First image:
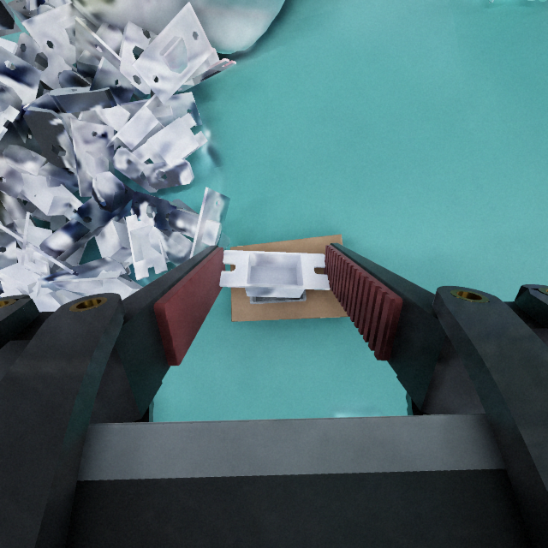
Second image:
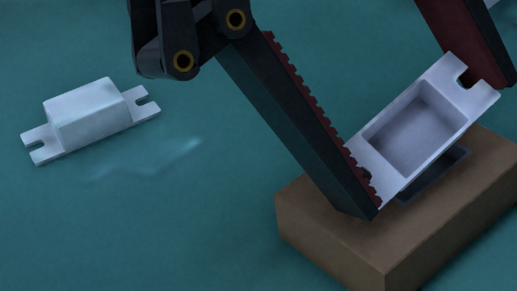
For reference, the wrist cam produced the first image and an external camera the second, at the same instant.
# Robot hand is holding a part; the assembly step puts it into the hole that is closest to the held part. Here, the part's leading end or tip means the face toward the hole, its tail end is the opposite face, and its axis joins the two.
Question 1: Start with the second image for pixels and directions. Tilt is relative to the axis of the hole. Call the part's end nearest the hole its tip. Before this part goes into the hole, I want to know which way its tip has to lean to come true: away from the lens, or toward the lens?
Toward the lens

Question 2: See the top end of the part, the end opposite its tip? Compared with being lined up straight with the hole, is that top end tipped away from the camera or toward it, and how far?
Toward the camera, 28 degrees.

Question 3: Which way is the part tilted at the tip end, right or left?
Left

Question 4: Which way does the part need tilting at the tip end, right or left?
Right
